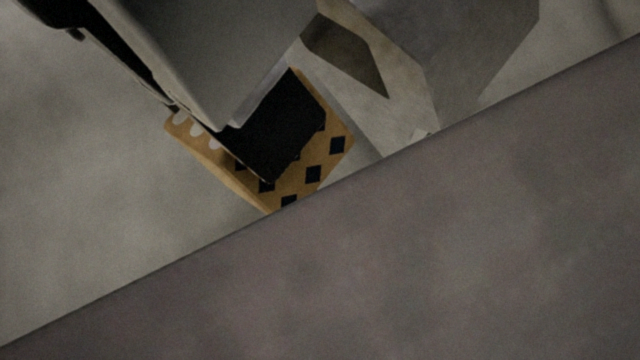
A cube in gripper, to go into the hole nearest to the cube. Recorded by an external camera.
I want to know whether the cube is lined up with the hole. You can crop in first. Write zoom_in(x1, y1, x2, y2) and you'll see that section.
zoom_in(220, 0, 500, 280)
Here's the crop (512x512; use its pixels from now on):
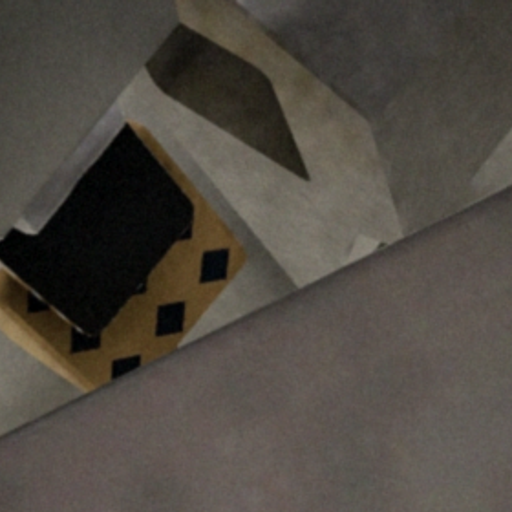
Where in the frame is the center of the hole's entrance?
x=206, y=82
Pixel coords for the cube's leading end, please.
x=141, y=164
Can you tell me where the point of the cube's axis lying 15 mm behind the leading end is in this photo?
x=71, y=246
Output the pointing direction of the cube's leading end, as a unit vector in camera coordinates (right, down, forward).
[0.63, -0.76, 0.14]
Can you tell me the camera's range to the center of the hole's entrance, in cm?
19.6 cm
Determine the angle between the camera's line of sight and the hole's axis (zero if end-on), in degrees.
75°
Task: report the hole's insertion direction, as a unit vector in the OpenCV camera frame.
[0.62, -0.77, 0.12]
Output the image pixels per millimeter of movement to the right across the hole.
7.1
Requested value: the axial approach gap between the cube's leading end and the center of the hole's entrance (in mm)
15.6 mm
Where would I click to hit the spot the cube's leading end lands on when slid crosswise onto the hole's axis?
x=137, y=165
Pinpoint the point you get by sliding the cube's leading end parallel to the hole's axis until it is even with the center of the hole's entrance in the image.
x=211, y=79
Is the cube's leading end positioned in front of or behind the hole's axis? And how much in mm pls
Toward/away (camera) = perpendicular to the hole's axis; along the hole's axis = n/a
in front, 2.9 mm
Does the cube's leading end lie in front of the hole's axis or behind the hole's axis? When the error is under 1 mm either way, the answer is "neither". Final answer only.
in front
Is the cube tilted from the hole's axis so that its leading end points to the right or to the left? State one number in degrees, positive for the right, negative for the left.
1
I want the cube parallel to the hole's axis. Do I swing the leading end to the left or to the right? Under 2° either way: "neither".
neither
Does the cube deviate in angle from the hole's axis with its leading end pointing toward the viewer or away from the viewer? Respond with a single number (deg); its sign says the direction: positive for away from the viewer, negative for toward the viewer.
1
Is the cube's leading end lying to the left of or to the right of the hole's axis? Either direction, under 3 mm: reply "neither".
neither
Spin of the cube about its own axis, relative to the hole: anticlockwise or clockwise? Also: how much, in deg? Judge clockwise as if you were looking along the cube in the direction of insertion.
anticlockwise, 22°
